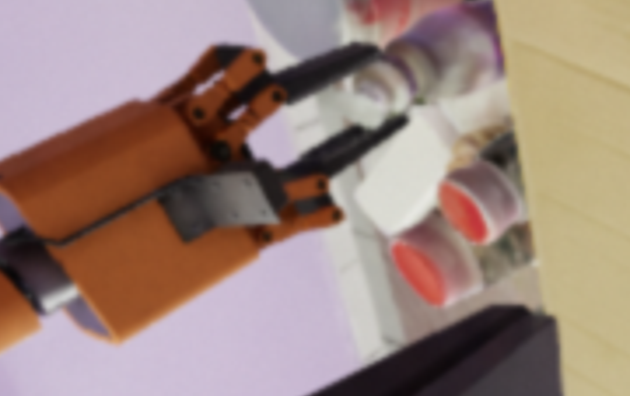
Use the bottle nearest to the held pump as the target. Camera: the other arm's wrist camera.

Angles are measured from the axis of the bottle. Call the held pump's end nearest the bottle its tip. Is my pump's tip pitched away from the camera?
Yes.
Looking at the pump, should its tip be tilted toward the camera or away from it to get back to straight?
toward
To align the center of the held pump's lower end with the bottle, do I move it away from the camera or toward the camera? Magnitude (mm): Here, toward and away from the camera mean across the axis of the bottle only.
Unclear from this view: probably between 8 mm toward and 6 mm away. A closer look or another angle would help.
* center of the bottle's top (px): x=393, y=80
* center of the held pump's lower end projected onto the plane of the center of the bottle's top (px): x=393, y=81
